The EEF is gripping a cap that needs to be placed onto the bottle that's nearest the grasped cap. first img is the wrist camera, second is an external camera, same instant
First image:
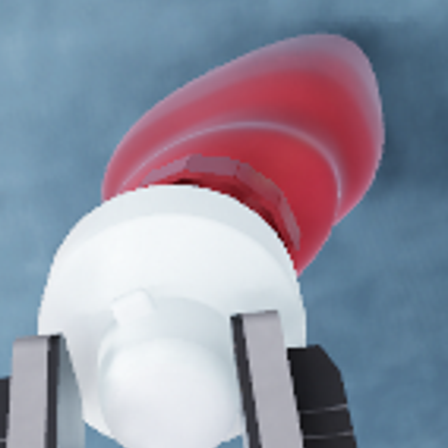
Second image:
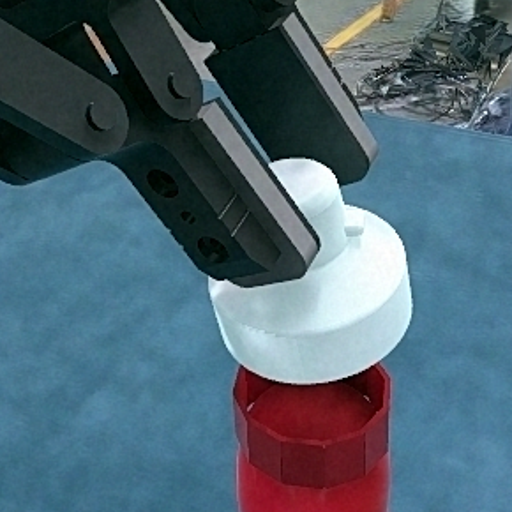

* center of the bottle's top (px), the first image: (197, 266)
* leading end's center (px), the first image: (171, 301)
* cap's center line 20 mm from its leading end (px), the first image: (170, 357)
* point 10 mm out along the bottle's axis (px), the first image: (190, 284)
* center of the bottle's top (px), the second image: (311, 384)
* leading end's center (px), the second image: (315, 312)
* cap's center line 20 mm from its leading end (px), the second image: (299, 242)
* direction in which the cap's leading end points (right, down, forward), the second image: [0.23, 0.82, 0.53]
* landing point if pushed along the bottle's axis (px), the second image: (317, 380)
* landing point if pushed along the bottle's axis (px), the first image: (187, 264)

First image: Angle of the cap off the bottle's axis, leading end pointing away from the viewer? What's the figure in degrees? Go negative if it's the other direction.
-1

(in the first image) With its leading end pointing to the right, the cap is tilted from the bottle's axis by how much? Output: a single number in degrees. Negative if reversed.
-9

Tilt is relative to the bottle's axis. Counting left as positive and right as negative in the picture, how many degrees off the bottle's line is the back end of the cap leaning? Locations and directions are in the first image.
-9°

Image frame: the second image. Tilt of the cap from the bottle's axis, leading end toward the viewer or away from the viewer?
away
